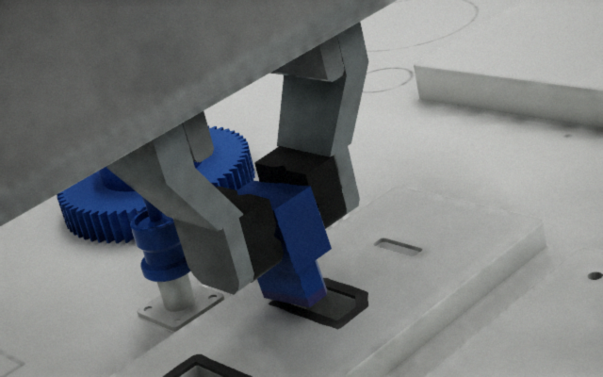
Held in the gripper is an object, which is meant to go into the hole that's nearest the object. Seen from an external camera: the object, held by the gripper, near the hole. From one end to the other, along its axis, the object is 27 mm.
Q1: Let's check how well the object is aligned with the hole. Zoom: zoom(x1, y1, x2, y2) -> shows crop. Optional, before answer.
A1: zoom(220, 177, 420, 377)
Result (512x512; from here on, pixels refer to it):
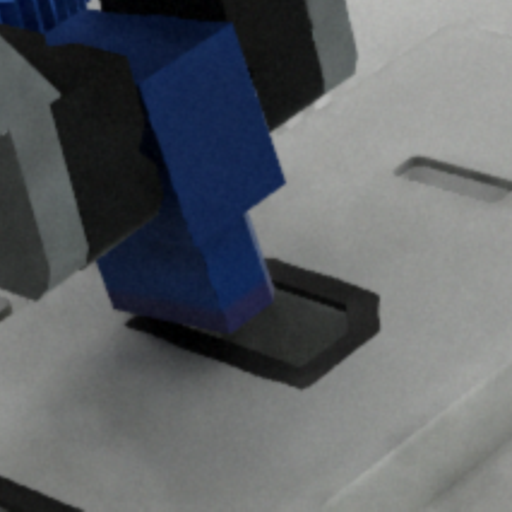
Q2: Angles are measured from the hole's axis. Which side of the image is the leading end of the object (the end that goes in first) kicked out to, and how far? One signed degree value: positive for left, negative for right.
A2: -5°
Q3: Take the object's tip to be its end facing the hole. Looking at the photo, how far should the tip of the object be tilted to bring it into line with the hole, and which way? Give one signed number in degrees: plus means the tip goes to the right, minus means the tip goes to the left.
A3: -5°
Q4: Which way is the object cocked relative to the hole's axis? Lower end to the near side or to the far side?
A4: Near side
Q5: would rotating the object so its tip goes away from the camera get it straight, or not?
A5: yes
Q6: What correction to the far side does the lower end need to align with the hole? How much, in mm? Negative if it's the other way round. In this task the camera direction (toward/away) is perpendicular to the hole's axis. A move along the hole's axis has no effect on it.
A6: -1
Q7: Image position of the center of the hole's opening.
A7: [266, 315]
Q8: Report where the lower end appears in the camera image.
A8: [199, 300]
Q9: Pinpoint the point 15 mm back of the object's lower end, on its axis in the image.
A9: [149, 159]
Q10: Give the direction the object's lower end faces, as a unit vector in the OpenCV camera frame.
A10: [0.30, 0.89, 0.34]
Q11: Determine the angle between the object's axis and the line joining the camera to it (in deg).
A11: 65°
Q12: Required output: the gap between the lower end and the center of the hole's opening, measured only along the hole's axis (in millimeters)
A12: 3 mm
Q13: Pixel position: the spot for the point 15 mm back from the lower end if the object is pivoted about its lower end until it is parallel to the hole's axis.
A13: [165, 161]
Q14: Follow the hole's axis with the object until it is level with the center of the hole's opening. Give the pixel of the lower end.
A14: [205, 323]
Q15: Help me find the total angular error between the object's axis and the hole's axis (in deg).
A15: 7°
